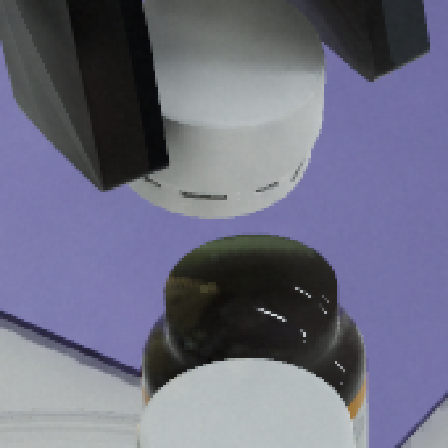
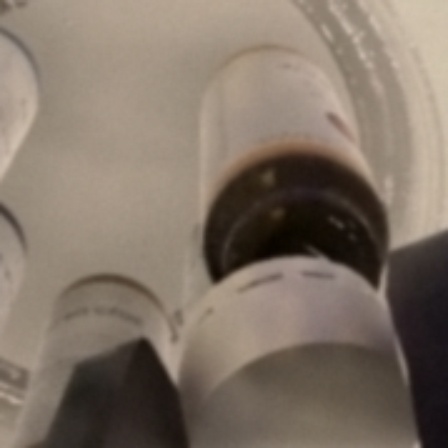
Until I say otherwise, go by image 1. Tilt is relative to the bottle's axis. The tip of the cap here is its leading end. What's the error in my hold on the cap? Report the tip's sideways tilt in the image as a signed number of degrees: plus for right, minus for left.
-6°

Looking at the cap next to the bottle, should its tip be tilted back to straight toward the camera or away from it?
Its tip should be tilted back toward the camera.

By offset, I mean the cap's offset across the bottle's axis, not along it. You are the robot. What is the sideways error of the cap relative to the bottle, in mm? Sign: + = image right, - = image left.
-3.7 mm

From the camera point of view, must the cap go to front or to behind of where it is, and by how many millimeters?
To front, 1.9 mm
